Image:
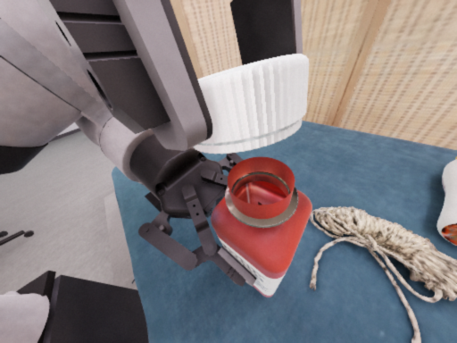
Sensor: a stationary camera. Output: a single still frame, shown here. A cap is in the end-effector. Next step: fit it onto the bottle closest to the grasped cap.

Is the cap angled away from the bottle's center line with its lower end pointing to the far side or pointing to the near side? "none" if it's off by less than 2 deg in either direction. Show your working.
Lower end at (242, 130)
10 mm back along its center line: (237, 101)
If it were straight, that would be at (239, 102)
The difference has a component of 1.7 px to the far side
At about 0.96 px/mm, that's 1.7 / 0.96 = 1.8 mm
Its rear end leans asin(1.8 / 10) = 10° that way, so its lower end points to the near side
Answer: Near side

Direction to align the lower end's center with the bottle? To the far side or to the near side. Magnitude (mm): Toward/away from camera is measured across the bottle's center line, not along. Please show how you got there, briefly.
Lower end at (242, 130), bottle at (259, 191)
Gap along the axis ≈ 42.6 mm
Pushed straight on, it lands at (249, 197)
Its miss has a component of 5.4 px to the near side
Scale that way ≈ 1.36 px/mm
Offset = 5.4 / 1.36 = 4.0 mm
Answer: 4.0 mm to the far side

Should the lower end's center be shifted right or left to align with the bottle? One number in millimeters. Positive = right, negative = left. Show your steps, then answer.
Lower end at (242, 130), bottle at (259, 191)
Gap along the axis ≈ 42.6 mm
Pushed straight on, it lands at (249, 197)
Its miss has a component of 10.0 px left
Scale that way ≈ 1.7 px/mm
Offset = 10.0 / 1.7 = 5.9 mm
Answer: +5.9

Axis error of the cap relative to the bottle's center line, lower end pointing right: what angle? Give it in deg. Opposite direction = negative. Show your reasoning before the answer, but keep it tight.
Lower end at (242, 130)
10 mm back along its center line: (237, 101)
If it were straight, that would be at (239, 102)
The difference has a component of 2.3 px left
At about 3.03 px/mm, that's 2.3 / 3.03 = 0.8 mm
Its rear end leans asin(0.8 / 10) = 5° that way, so its lower end points right
Answer: +5
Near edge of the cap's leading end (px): (239, 153)
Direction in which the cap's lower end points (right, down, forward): [0.23, 0.83, 0.51]
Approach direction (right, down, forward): [0.17, 0.72, 0.67]
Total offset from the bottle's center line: 7.1 mm
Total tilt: 11 deg
